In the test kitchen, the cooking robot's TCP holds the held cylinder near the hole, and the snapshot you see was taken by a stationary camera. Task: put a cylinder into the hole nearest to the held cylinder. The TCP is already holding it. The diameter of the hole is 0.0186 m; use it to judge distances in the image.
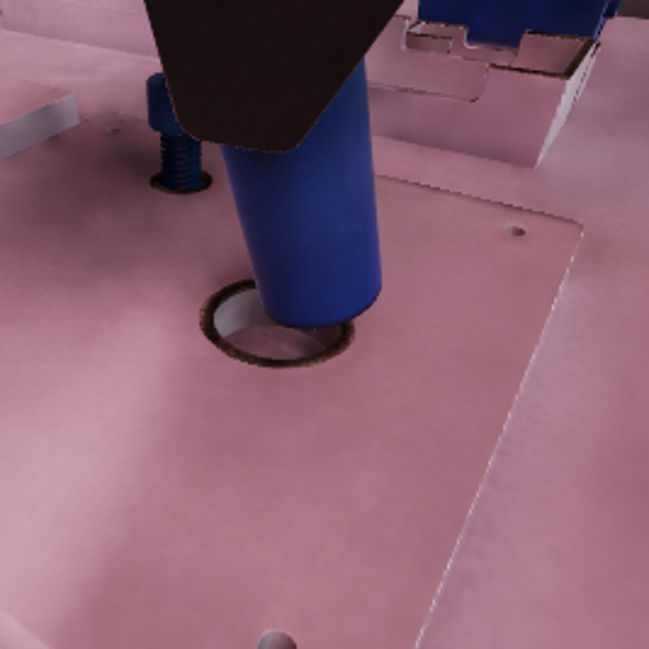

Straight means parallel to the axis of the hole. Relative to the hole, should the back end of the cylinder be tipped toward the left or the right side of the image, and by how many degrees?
Toward the right side, 14.5 degrees
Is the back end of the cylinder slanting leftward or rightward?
It slants leftward.
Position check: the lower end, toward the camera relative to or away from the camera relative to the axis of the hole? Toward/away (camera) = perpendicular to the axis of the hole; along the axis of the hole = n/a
Toward
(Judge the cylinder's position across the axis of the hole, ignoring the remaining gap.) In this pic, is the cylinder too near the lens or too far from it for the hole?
Too near
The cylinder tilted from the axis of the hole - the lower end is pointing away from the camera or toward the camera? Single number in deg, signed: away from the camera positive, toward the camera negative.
9.0
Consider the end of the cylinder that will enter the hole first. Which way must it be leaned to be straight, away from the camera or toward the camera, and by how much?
Toward the camera, 9.0°
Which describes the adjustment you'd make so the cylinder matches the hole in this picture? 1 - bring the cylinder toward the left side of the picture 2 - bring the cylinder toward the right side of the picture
1
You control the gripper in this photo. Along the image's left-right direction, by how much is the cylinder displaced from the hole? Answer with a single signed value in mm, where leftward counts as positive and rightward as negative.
-5 mm
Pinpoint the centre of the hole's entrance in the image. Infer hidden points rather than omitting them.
(277, 318)
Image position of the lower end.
(319, 289)
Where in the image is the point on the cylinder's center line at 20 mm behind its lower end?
(296, 151)
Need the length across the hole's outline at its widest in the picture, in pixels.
128 px
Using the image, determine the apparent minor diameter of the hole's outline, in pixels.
75 px
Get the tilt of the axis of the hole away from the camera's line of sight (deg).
54.2°
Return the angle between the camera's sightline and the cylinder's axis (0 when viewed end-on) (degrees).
49.2°
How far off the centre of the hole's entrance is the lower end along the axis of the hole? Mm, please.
9 mm
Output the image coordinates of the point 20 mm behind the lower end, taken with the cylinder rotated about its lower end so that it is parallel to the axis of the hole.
(345, 136)
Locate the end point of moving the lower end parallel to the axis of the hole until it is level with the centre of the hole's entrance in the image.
(311, 341)
